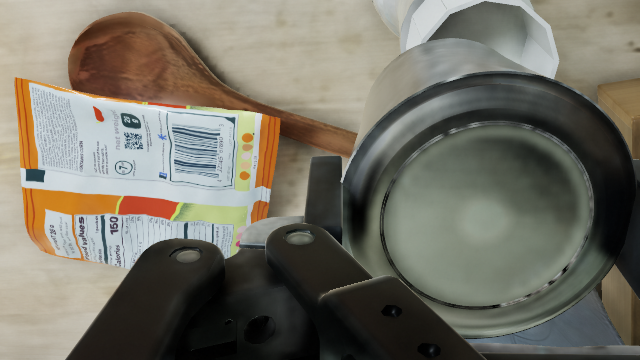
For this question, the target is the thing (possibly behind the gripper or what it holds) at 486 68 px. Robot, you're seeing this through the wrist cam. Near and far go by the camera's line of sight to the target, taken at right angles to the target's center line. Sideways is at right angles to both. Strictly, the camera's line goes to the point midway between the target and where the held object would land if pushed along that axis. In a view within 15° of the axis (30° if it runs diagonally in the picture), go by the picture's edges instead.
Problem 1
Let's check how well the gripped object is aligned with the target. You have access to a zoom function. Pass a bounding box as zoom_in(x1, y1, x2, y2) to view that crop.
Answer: zoom_in(280, 0, 640, 360)
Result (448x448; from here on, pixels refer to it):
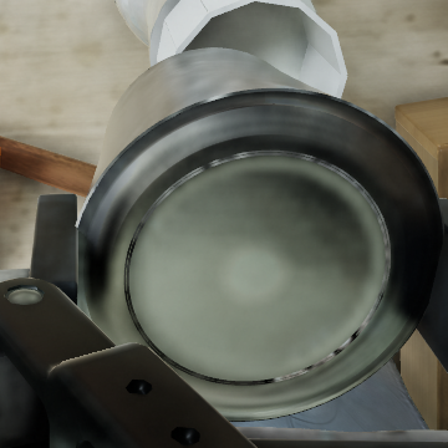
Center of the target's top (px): (256, 85)
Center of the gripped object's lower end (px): (205, 148)
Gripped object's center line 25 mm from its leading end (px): (222, 191)
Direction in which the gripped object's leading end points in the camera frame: [0.01, -0.43, 0.90]
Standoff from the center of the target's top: 12 mm
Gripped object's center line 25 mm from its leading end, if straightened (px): (220, 190)
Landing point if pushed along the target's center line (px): (198, 131)
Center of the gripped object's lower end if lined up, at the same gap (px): (266, 99)

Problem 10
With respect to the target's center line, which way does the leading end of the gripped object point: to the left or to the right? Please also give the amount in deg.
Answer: 1° left

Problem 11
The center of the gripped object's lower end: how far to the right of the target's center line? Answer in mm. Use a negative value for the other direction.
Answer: -17

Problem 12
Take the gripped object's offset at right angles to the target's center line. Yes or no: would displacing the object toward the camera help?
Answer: Yes

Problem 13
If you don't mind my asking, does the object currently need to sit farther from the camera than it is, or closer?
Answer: closer
